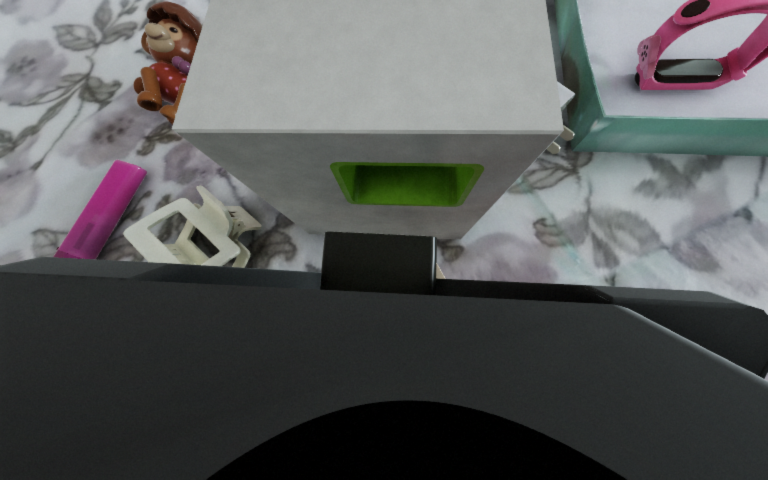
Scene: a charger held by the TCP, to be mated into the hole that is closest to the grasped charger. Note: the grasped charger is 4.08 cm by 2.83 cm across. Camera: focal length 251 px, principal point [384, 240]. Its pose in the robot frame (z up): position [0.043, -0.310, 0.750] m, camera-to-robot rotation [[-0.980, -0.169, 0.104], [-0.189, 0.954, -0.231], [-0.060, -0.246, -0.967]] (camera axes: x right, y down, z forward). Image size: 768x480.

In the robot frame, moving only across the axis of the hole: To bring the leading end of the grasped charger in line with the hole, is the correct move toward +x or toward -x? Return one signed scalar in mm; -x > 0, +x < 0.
8.6
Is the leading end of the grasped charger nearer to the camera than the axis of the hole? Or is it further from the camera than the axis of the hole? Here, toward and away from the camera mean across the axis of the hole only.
further
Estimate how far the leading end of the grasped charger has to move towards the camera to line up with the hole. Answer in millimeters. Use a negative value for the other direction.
16.5
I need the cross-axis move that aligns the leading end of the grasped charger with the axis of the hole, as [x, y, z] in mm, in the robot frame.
[-8.6, -1.2, 16.1]
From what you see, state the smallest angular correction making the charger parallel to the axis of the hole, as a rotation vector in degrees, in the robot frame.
[6, 1, 0]
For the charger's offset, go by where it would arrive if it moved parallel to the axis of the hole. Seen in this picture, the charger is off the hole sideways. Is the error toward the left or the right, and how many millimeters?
Toward the left, 7.9 mm
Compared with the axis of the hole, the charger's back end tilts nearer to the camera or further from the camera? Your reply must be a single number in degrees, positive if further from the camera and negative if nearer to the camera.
5.8
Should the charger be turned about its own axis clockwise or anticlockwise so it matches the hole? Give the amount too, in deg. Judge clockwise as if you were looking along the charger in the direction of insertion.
3.5° anticlockwise
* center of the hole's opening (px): [404, 188]
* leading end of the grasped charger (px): [381, 238]
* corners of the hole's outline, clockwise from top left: [336, 164], [477, 166], [455, 205], [353, 202]
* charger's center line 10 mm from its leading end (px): [379, 263]
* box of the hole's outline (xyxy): [336, 164, 477, 205]
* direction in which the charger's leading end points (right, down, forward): [0.05, -0.99, 0.14]
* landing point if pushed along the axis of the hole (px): [383, 204]
